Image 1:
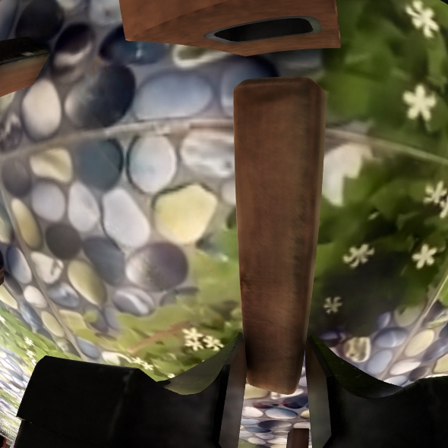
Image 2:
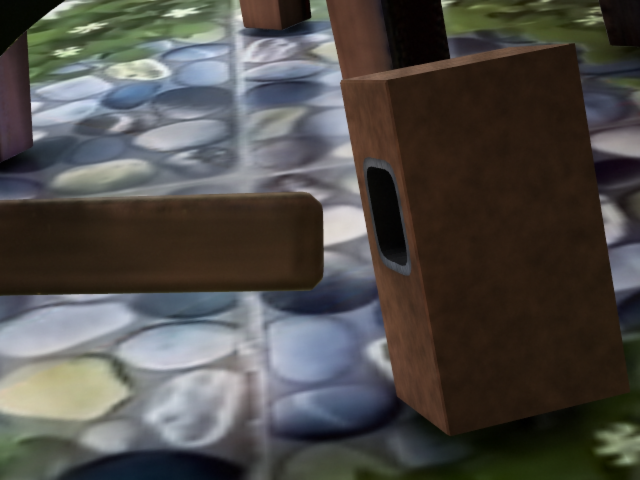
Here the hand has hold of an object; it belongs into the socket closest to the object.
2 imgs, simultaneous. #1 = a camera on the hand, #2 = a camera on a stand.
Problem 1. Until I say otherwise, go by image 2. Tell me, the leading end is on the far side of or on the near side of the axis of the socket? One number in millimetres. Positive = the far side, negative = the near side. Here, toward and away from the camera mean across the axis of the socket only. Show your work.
Image 2: leading end at [317, 240], socket at [386, 215]
Image 1: leading end at [281, 82], socket at [265, 30]
Let g be the gap along the axis, d the offset away from image 2's camera, and s the offset downward in image 2
s ≈ 2.6 mm
In image 2 it looks 19.5 mm out along the axis: 0.97 g + 0.23 d = 19.5
In image 1 it looks 3.1 mm across the axis (right is positive): -0.93 d + 0.37 s = 3.1
Solving: g = 20.6 mm, d = -2.3 mm
Answer: -2.3
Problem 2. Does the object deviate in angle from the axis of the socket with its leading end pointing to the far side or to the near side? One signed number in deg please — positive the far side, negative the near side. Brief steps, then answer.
If it were straight, the object would be seen about 79° from end-on
It's seen about 82° from end-on
Its back end leans 82 - 79 = 3° to the far side, so its leading end points to the near side
Answer: -3
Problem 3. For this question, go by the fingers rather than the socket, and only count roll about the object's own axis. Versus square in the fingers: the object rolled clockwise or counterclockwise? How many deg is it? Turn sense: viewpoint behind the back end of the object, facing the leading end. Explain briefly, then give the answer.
Across its leading end, its midline runs from [317, 196] to [317, 283]
Square in the fingers, that would run from [318, 199] to [316, 280]
So it's rolled about 17° counterclockwise
Answer: counterclockwise, 17°
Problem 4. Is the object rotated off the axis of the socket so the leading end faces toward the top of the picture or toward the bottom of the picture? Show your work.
Leading end at [317, 240]
50 mm back along its center line: [130, 242]
If it were straight, that would be at [135, 279]
The difference has a component of 36.9 px toward the top of the picture
At about 3.79 px/mm, that's 36.9 / 3.79 = 9.7 mm
Its back end leans asin(9.7 / 50) = 11° that way, so its leading end points toward the bottom of the picture
Answer: down
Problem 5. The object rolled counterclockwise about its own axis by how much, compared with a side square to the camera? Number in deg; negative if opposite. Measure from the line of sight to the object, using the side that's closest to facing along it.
-4
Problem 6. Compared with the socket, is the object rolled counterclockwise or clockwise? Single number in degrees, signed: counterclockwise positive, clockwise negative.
3
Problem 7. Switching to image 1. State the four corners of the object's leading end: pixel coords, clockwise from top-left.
[232, 79], [314, 75], [324, 89], [257, 89]
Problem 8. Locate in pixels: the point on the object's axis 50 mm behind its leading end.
[279, 212]
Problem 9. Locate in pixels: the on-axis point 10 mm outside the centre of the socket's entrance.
[269, 55]
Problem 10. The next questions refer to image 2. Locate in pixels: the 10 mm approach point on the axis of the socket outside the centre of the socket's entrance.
[351, 222]
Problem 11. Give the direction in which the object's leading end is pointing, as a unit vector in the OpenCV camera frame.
[0.99, -0.01, 0.14]
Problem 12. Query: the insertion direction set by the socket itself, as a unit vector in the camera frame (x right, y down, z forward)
[0.96, -0.21, 0.19]
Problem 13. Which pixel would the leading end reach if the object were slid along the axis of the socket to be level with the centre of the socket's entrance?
[390, 224]
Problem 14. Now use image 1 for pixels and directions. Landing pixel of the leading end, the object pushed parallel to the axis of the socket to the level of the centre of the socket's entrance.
[275, 30]
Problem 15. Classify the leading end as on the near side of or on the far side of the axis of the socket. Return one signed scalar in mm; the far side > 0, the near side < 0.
1.6
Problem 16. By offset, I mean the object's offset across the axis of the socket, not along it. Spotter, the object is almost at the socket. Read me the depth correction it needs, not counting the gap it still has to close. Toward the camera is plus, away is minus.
+1.6 mm
